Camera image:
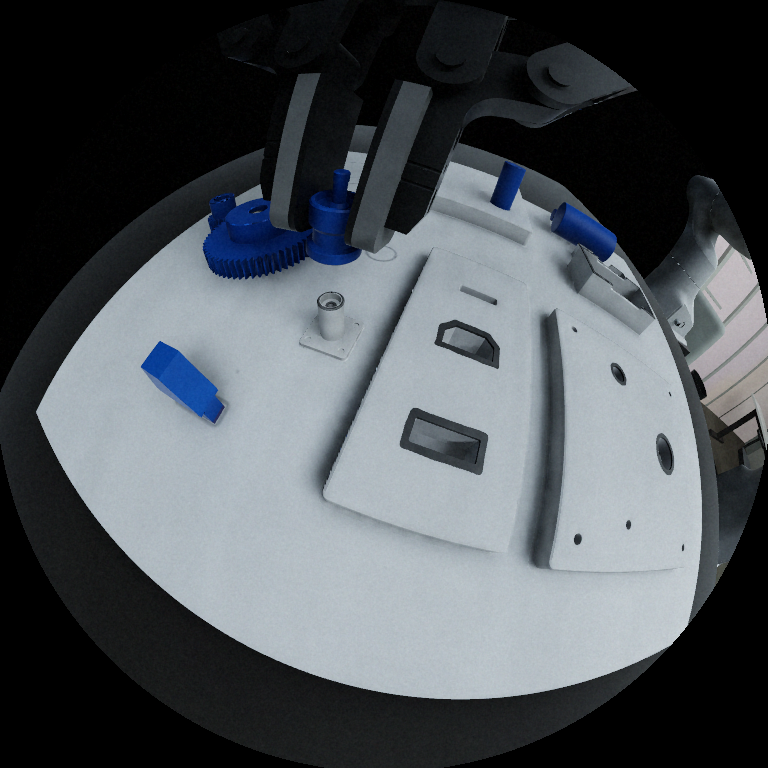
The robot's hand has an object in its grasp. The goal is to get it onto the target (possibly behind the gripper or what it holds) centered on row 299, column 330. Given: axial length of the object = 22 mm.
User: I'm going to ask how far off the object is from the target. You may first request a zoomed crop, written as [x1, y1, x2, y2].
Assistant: [220, 140, 460, 380]
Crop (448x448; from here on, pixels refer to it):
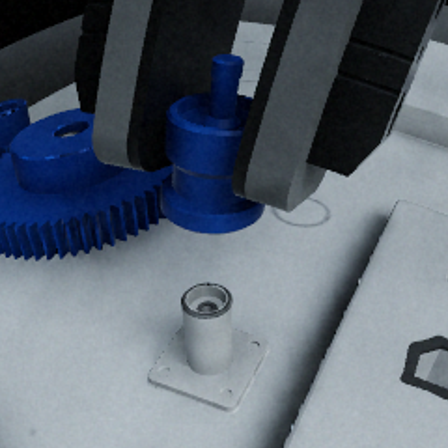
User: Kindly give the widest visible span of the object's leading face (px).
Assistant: 104 px
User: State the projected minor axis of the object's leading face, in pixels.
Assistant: 57 px
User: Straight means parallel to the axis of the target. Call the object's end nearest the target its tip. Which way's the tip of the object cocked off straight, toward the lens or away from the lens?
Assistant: Away
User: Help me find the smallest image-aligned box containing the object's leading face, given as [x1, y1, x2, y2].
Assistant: [160, 179, 263, 236]
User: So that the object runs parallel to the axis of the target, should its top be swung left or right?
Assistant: Left
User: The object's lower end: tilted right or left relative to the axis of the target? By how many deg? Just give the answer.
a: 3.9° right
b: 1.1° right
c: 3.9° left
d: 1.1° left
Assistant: c
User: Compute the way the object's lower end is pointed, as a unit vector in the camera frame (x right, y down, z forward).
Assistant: [-0.19, 0.46, 0.87]
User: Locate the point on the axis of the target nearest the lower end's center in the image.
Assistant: (204, 210)
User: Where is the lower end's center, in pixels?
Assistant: (212, 205)
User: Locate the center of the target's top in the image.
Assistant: (206, 298)
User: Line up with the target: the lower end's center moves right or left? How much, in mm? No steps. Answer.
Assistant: Left, 1.1 mm
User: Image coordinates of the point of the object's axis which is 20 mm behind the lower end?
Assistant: (226, 73)
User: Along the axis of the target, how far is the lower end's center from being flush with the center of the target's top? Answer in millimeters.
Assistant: 17.0 mm
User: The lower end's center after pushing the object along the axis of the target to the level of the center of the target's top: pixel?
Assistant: (213, 292)
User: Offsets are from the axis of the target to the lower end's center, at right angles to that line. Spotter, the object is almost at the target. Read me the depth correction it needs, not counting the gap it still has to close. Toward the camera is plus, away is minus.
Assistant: +1.2 mm
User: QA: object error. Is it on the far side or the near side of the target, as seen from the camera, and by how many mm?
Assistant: Far side, 1.2 mm
